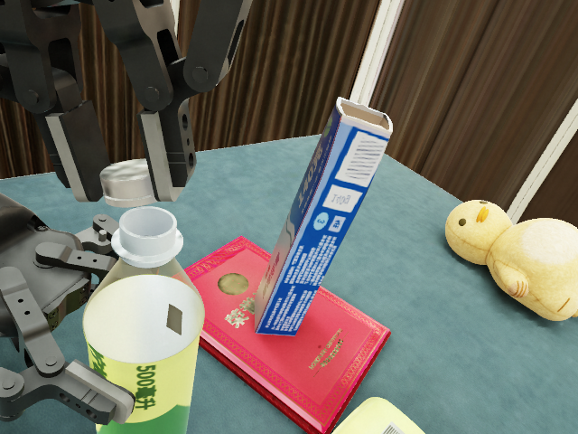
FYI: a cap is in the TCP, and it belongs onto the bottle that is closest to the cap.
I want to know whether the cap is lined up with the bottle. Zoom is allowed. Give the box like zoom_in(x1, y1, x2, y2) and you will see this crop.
zoom_in(70, 140, 210, 280)
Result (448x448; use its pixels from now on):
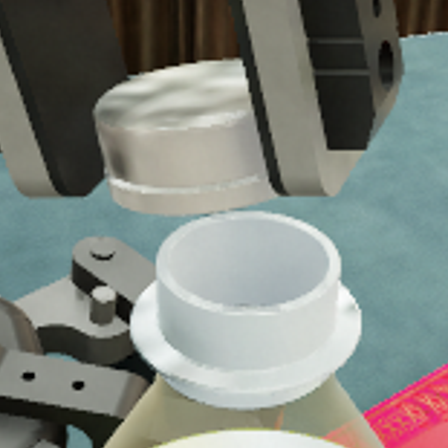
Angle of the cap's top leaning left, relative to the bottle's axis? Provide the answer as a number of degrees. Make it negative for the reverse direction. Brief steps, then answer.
Leading end at (219, 173)
10 mm back along its center line: (204, 105)
If it were straight, that would be at (220, 111)
The difference has a component of 16.4 px left
At about 8.01 px/mm, that's 16.4 / 8.01 = 2.0 mm
Its top leans asin(2.0 / 10) = 12° that way, so its leading end points right
Final answer: +12
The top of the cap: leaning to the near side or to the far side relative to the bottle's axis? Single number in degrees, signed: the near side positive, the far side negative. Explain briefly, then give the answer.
If it were straight, the cap would be seen about 57° from end-on
It's seen about 70° from end-on
Its top leans 70 - 57 = 13° to the far side, so its leading end points to the near side
Final answer: -13
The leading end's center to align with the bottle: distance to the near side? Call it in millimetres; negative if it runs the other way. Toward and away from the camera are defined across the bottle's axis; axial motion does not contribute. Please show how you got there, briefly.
Leading end at (219, 173), bottle at (250, 258)
Gap along the axis ≈ 12.6 mm
Pushed straight on, it lands at (218, 247)
Its miss has a component of 10.3 px to the far side
Scale that way ≈ 4.19 px/mm
Offset = 10.3 / 4.19 = 2.5 mm
Final answer: +2.5
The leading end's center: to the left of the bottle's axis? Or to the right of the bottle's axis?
Left
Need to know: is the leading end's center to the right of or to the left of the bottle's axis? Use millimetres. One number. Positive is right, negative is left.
-4.3
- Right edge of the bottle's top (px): (341, 260)
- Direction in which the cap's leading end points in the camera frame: [0.04, 0.90, 0.44]
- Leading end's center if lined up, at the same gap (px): (252, 185)
